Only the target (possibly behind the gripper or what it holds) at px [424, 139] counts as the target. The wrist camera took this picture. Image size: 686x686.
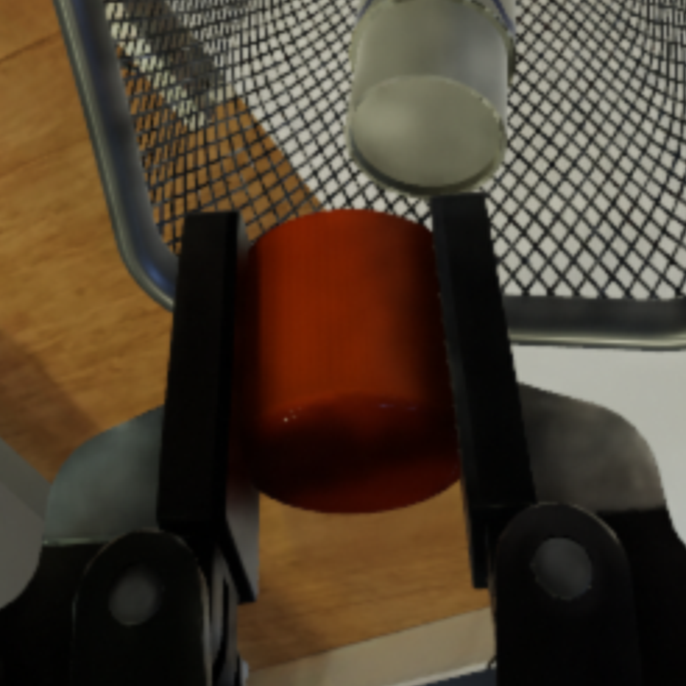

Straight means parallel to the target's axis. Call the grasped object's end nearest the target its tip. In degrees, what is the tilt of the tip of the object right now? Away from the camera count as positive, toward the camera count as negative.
-8°
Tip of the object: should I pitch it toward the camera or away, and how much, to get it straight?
Away, 8°
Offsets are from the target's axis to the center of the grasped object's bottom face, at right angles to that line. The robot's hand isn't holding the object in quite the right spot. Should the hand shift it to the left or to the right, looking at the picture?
It should shift it to the right.
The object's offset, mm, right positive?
-8.0 mm
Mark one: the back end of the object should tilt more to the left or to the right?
left
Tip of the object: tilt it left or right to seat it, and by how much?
Right by 10°
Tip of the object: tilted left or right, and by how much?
Left by 10°
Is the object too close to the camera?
No.
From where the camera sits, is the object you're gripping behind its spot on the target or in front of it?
Behind
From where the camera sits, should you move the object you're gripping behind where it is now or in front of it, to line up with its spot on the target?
In front
